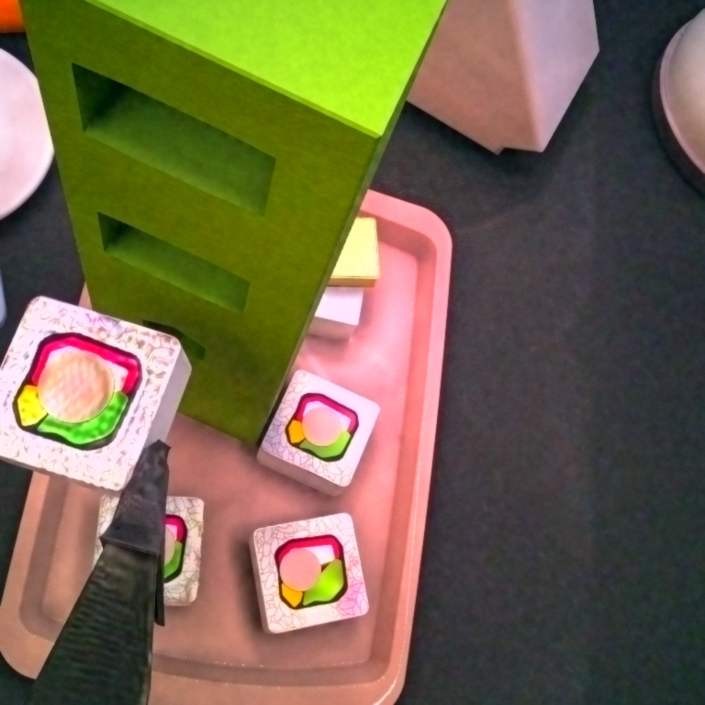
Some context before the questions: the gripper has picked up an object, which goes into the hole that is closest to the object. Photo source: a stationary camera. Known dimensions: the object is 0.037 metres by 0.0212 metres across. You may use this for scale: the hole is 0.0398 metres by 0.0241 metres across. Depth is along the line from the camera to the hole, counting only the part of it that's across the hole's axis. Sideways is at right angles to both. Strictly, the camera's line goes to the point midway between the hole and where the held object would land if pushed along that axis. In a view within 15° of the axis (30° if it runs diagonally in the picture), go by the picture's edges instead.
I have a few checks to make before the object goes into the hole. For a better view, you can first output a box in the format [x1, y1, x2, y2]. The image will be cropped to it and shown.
[0, 140, 390, 530]
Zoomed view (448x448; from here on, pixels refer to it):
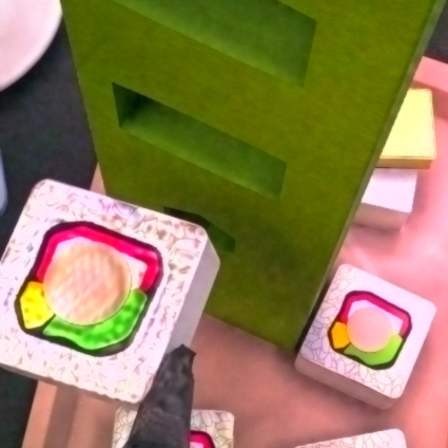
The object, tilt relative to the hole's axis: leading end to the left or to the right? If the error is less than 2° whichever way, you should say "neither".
left
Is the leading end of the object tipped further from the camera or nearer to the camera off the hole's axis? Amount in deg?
nearer, 4°
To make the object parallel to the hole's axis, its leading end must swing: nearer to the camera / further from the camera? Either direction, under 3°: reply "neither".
further
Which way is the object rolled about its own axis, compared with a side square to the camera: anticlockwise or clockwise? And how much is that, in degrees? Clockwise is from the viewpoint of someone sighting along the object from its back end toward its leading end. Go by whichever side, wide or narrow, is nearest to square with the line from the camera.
anticlockwise, 18°
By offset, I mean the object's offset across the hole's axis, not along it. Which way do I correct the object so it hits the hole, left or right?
right
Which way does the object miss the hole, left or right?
left
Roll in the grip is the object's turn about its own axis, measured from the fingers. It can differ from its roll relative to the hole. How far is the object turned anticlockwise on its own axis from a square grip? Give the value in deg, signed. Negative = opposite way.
1
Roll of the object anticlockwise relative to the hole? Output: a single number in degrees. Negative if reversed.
7
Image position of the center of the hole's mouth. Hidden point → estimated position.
[199, 144]
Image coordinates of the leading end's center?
[135, 216]
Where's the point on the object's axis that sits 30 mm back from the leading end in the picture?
[80, 351]
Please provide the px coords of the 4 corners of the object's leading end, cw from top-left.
[40, 174], [209, 227], [222, 254], [67, 206]
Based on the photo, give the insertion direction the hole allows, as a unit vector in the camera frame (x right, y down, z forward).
[0.37, -0.85, 0.37]
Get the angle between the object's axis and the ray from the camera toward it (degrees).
77°
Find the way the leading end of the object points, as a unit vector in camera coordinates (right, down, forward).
[0.29, -0.91, 0.28]
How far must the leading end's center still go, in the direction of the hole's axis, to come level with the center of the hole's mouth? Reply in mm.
20.7 mm
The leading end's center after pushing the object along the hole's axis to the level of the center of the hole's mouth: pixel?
[180, 136]
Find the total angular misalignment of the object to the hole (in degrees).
8°
